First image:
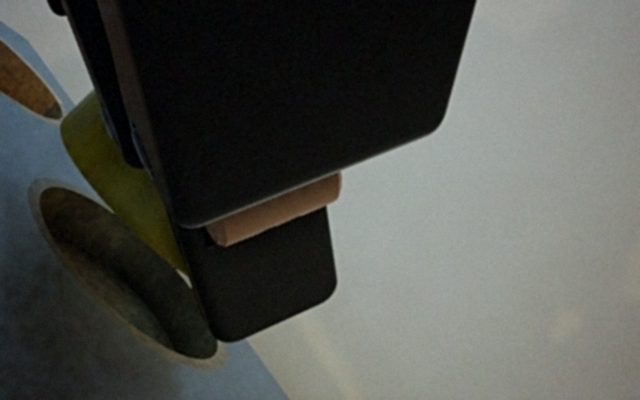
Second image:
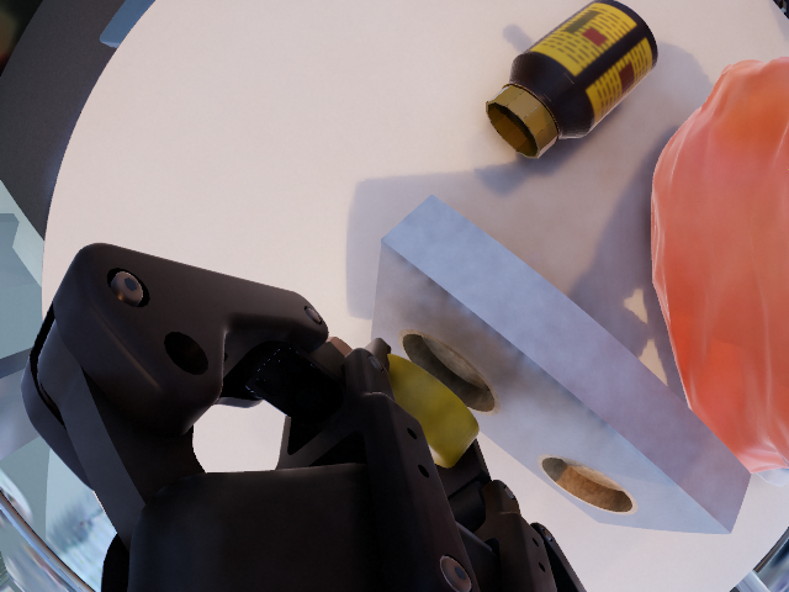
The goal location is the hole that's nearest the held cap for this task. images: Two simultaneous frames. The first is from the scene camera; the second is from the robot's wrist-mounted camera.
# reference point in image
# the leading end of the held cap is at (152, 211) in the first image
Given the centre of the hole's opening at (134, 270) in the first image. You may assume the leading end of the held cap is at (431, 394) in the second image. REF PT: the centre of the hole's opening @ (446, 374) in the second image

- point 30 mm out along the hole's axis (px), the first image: (251, 157)
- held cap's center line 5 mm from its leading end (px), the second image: (421, 405)
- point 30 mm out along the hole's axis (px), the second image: (394, 436)
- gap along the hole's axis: 11.9 mm
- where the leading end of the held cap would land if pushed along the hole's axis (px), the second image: (452, 368)
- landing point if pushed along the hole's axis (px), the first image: (103, 259)
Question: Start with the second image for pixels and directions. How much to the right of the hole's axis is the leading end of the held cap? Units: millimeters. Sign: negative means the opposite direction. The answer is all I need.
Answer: 0.0
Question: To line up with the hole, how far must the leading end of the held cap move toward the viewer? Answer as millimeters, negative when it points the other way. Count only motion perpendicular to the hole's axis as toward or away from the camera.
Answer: -9.2
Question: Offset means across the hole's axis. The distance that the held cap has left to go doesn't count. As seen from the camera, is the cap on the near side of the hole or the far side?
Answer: near
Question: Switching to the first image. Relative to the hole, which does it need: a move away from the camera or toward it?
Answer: away
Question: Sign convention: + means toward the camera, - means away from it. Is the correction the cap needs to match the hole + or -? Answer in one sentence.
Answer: The correction is -.
